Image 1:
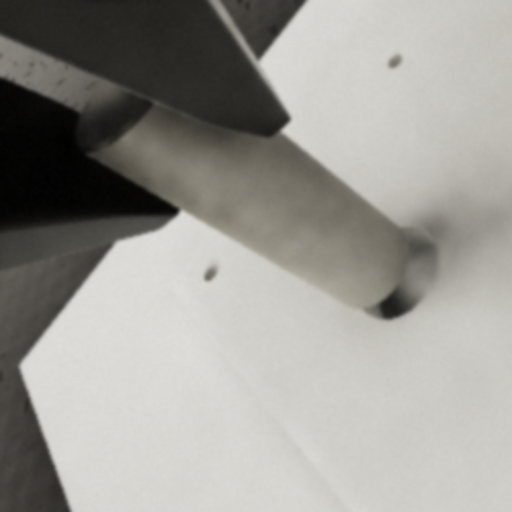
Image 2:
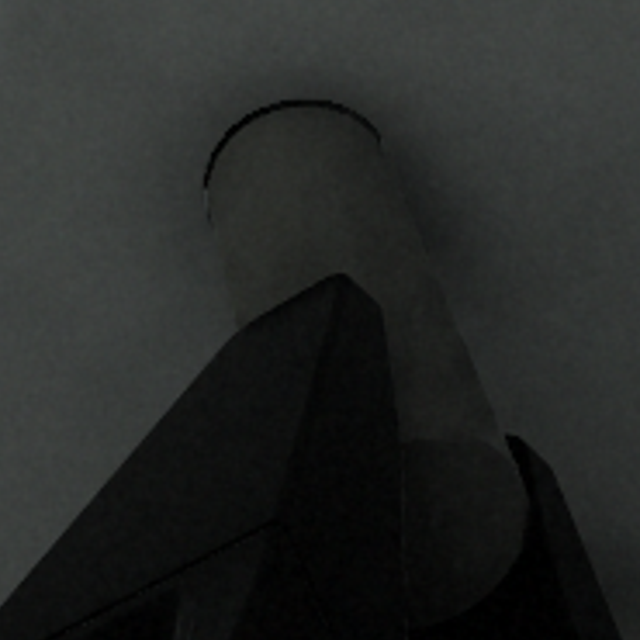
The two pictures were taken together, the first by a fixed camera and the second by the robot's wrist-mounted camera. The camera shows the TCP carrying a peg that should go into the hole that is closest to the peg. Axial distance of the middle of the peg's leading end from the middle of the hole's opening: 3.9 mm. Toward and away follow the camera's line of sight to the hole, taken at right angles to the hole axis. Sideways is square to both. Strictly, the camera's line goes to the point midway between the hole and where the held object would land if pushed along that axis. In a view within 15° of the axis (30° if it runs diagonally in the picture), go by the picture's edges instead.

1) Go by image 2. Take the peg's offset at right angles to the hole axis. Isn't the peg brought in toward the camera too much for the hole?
Yes

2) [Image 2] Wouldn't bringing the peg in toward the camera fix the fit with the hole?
No

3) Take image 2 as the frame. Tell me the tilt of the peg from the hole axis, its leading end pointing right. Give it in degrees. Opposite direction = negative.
-1

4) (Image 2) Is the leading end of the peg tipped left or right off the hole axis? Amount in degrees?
Left, 1°
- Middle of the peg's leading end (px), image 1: [372, 265]
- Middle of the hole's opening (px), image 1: [395, 271]
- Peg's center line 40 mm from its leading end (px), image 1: [185, 136]
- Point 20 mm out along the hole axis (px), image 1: [320, 220]
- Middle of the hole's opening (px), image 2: [299, 187]
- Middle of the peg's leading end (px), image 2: [298, 186]
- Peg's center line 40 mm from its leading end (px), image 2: [385, 454]
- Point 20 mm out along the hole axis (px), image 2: [332, 302]
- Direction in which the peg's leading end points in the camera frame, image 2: [-0.19, -0.39, 0.90]
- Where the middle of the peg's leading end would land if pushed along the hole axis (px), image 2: [293, 166]
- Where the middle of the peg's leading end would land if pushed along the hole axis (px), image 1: [385, 274]

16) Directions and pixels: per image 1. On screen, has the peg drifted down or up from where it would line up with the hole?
Down

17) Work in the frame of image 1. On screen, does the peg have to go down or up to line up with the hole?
Up
